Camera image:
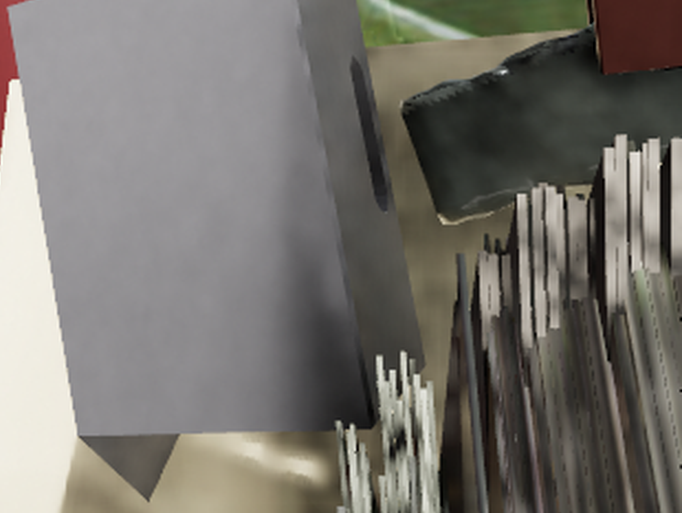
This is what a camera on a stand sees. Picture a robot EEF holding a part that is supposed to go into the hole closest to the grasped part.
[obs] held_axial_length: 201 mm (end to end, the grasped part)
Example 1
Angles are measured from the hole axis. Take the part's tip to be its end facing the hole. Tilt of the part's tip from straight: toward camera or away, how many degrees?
Toward, 4°

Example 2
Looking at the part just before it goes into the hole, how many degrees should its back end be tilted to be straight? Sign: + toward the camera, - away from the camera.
+4°

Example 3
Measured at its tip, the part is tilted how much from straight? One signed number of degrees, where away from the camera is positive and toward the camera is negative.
-4°

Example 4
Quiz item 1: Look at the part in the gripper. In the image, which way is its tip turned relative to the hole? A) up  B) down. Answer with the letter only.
B

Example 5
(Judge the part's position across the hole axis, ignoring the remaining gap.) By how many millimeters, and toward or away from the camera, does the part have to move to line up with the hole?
16 mm toward the camera.

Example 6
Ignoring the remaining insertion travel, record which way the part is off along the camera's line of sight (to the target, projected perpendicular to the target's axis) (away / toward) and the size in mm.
Away, 16 mm

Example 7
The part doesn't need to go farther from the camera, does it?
No, it doesn't.

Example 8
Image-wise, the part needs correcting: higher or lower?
Higher

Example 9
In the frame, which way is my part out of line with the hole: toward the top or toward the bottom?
bottom

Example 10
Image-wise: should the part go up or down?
Up
